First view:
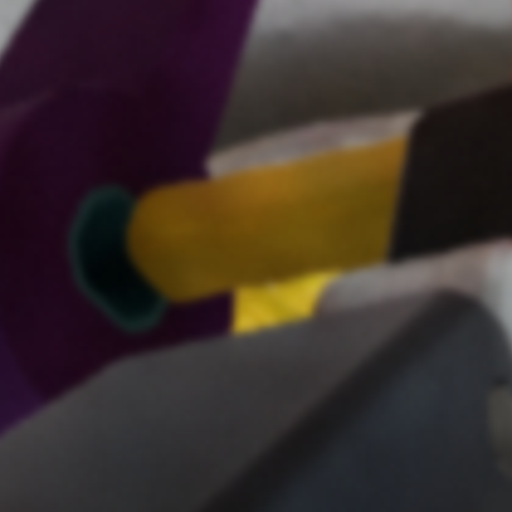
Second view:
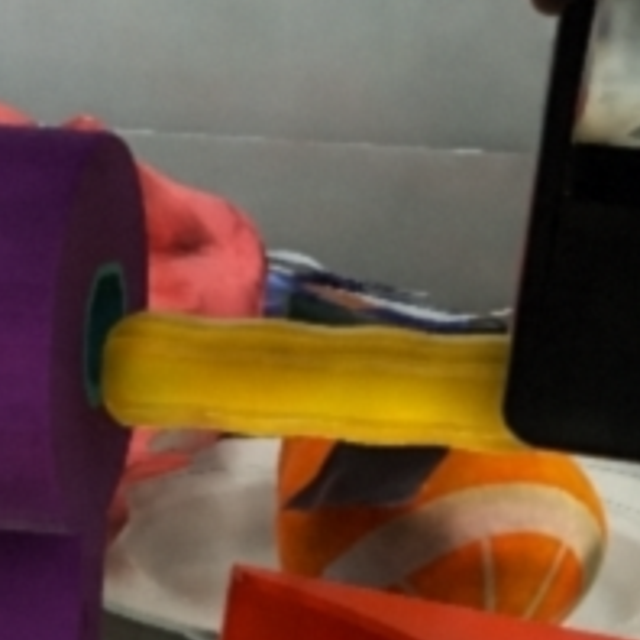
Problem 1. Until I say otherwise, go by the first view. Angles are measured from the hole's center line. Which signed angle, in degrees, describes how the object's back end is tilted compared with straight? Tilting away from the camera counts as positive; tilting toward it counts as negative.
+2°
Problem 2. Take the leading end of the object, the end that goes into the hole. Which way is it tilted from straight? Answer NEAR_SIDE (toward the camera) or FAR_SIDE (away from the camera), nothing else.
NEAR_SIDE
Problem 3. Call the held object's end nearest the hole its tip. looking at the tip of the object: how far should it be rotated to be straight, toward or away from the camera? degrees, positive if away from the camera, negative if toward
+2°
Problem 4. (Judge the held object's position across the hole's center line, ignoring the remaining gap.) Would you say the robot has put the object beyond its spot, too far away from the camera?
Yes
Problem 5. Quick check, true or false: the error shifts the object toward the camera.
False
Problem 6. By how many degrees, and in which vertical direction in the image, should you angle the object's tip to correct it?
3° down
